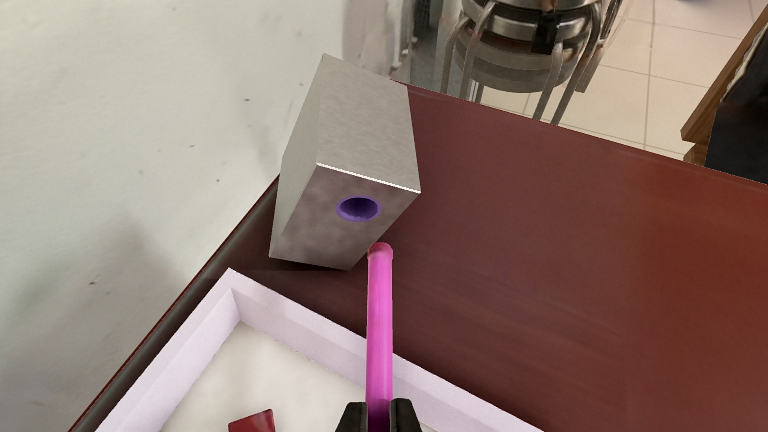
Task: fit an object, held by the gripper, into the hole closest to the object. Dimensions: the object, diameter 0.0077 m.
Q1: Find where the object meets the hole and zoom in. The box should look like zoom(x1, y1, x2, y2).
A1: zoom(270, 140, 490, 360)
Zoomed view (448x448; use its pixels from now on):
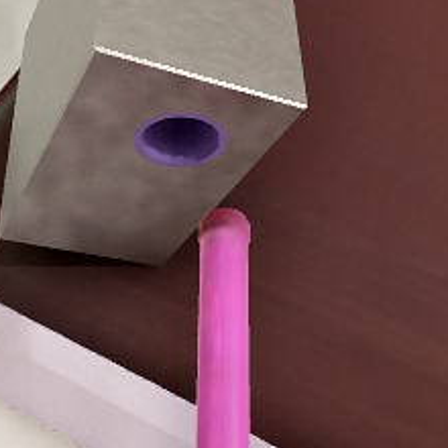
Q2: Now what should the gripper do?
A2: Swing the object's tail end 3 degrees right and 5 degrees closer to the camera, pivoting on its leading end. Shift the object 6.7 mm left and 2.5 mm farther from the camera. Then slide it straight in.
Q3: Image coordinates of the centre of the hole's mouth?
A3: (180, 141)
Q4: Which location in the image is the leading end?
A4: (224, 216)
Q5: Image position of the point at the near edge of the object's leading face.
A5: (224, 205)
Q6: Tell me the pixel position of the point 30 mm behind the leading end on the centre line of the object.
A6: (222, 417)
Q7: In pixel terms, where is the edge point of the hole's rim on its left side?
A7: (139, 142)
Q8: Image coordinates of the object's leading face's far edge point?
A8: (224, 226)
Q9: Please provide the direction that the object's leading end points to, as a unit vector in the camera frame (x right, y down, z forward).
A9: [0.00, -0.87, 0.49]
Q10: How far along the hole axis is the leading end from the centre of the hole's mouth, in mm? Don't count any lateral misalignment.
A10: 16.3 mm
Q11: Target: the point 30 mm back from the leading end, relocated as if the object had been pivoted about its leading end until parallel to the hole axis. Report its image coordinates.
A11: (234, 413)
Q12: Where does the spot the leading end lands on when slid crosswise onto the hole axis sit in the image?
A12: (181, 225)
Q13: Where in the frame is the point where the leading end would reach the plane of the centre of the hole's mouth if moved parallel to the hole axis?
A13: (220, 131)
